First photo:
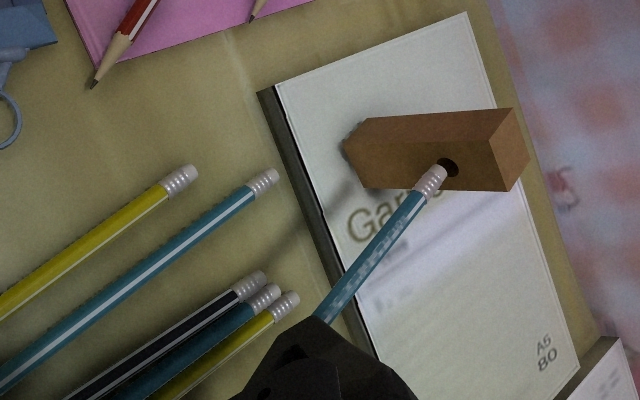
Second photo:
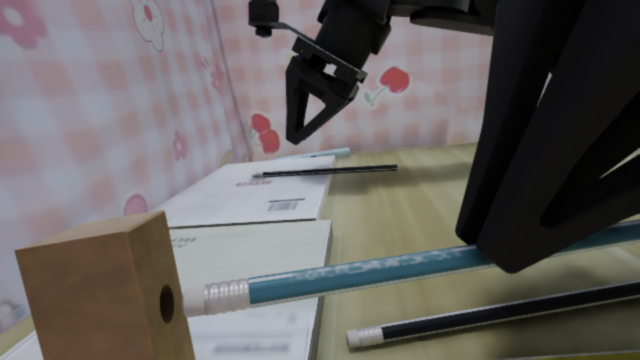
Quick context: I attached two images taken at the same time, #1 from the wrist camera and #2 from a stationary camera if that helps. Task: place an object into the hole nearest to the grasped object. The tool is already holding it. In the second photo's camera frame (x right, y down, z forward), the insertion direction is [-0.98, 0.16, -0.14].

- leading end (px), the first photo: (440, 170)
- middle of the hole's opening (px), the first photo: (447, 167)
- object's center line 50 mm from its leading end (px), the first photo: (362, 267)
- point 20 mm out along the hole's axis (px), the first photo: (421, 201)
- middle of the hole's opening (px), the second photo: (167, 303)
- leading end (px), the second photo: (184, 303)
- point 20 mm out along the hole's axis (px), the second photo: (250, 286)
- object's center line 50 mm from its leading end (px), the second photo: (381, 271)
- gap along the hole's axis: 4.6 mm
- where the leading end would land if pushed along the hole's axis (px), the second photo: (164, 307)
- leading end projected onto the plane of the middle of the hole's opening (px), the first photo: (445, 162)

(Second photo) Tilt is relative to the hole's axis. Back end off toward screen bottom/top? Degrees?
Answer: Toward screen bottom, 2.8°

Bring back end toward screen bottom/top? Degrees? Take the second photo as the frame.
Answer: Toward screen top, 2.8°

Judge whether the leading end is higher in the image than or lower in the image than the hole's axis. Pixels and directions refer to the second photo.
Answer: lower

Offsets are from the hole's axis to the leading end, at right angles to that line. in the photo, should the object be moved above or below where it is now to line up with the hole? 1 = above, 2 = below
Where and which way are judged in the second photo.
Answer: 1

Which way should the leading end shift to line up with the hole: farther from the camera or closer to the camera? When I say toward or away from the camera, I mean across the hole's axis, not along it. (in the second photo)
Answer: farther

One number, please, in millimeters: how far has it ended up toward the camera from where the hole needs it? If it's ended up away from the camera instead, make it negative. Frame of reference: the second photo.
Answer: +2.0 mm

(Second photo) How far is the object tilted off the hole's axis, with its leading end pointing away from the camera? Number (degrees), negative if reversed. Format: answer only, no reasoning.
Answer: -4.4

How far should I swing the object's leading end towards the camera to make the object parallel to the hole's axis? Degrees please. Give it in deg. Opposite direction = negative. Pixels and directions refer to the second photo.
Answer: -4.4

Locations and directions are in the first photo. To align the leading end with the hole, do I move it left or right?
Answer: right

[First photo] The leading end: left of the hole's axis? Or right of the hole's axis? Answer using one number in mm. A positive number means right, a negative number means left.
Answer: -1.5
